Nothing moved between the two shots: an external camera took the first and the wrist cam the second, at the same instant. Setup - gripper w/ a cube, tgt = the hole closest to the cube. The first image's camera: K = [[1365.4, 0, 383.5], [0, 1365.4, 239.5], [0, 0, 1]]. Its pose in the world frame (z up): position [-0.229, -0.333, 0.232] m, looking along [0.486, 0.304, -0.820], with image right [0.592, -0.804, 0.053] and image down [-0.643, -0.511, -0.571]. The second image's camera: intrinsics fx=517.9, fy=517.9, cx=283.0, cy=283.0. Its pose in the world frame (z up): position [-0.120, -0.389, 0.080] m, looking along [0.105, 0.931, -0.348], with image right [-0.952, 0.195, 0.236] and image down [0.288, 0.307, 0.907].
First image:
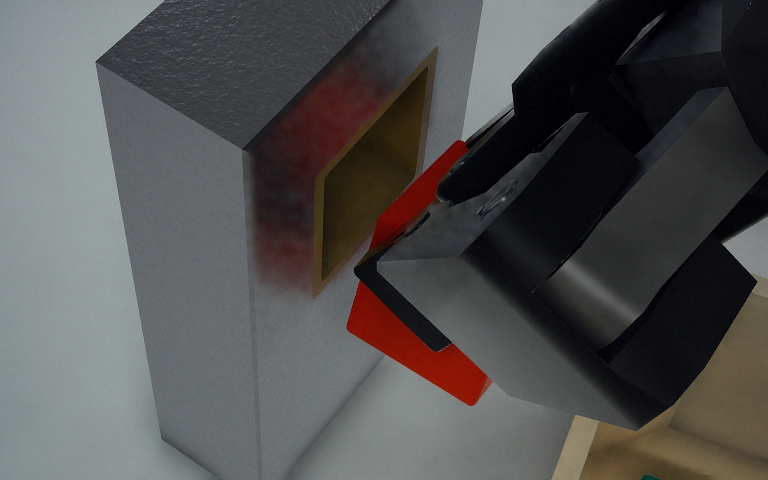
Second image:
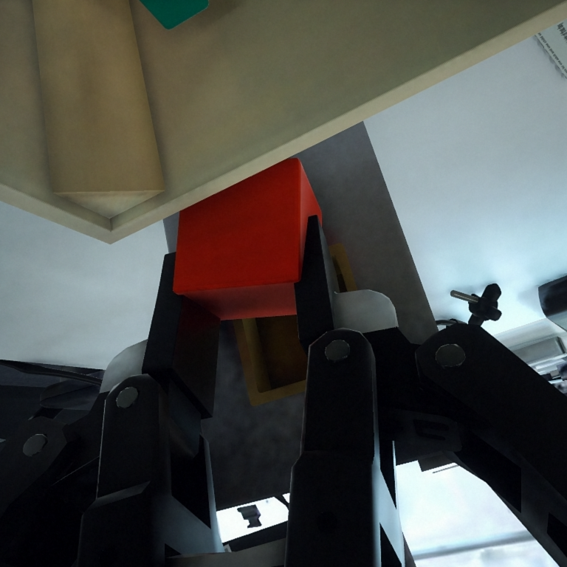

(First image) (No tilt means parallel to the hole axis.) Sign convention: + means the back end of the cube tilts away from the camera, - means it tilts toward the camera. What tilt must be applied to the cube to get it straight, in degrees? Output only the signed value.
-2

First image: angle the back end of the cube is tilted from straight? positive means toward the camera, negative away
-2°

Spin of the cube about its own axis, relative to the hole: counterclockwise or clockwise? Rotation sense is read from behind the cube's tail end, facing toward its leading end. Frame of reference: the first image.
clockwise

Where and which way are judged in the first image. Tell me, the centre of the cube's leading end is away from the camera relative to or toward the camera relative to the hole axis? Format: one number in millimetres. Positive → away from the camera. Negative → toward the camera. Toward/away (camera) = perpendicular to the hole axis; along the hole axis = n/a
+15.3

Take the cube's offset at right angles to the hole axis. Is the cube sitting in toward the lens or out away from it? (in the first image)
out

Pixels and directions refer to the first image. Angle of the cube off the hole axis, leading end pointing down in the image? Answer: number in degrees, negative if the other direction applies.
0
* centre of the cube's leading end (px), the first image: (400, 233)
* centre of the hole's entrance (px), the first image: (373, 176)
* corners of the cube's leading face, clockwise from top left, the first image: (376, 215), (458, 136), (420, 249), (342, 331)
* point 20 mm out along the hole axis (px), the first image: (468, 231)
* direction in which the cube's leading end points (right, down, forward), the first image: [-0.83, -0.50, 0.25]
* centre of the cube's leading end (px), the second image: (270, 265)
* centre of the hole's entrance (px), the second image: (298, 321)
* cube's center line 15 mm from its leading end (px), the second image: (254, 243)
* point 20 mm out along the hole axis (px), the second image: (281, 302)
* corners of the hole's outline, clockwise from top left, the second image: (234, 285), (335, 253), (368, 362), (258, 393)
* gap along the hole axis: 5.1 mm
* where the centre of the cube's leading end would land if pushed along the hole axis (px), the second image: (275, 271)
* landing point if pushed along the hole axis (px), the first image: (377, 220)

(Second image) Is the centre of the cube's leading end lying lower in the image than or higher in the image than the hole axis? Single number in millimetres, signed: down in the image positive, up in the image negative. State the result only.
-15.2

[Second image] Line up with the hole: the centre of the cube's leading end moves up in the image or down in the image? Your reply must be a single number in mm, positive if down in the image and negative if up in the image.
+15.2
